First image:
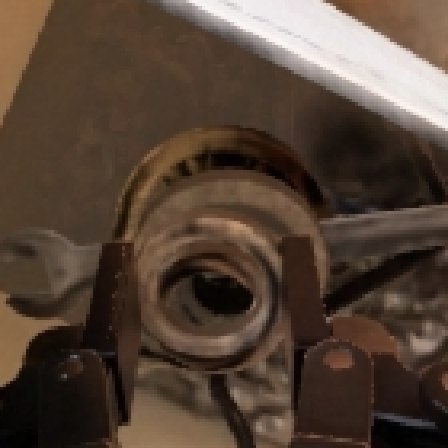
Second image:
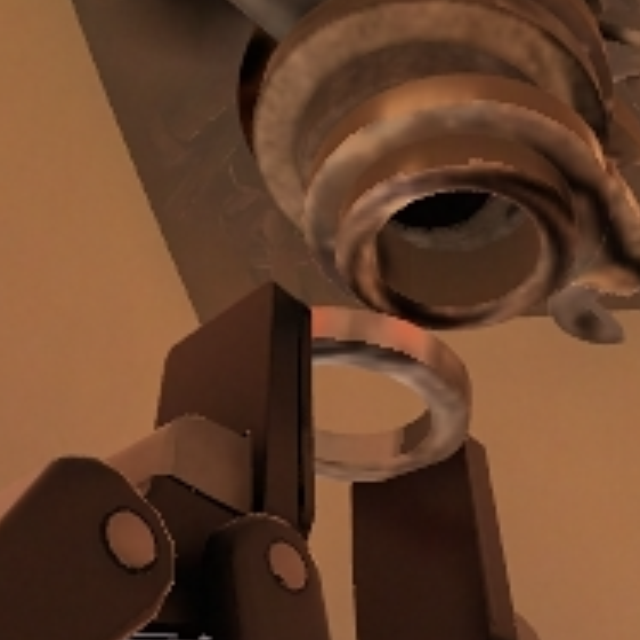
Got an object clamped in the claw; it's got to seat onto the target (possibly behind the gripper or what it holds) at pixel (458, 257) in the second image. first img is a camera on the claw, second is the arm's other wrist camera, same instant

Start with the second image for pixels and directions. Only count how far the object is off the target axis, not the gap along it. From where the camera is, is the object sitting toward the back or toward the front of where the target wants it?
back
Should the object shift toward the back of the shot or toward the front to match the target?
Toward the front
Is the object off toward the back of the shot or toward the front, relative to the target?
Toward the back
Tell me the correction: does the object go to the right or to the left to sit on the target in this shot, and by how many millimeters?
To the right, 15 millimeters
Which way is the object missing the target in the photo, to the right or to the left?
It's missing it to the left.
